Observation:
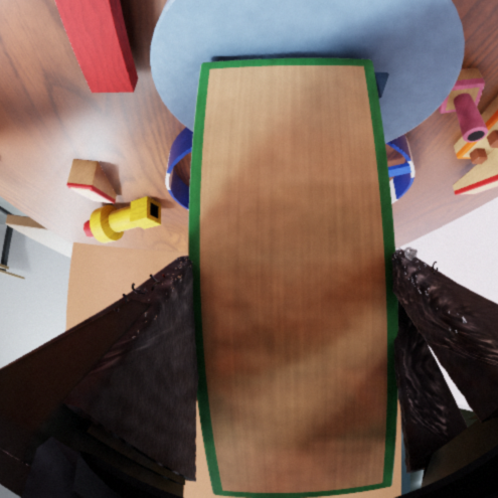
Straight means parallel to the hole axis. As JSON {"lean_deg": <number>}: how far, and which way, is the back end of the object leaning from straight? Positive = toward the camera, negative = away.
{"lean_deg": -11}
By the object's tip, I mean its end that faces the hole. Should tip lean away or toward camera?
away
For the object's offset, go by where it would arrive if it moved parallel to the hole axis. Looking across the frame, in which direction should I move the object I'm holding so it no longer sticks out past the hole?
To the right.
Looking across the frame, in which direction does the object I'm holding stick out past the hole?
To the left.
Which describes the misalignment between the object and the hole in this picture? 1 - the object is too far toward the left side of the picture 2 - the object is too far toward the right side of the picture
1
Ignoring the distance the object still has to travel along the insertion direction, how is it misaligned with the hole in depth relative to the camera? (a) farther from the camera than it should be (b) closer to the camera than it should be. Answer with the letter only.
b
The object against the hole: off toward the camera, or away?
toward the camera
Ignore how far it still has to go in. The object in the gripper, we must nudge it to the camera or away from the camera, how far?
Away from the camera, 14 mm.
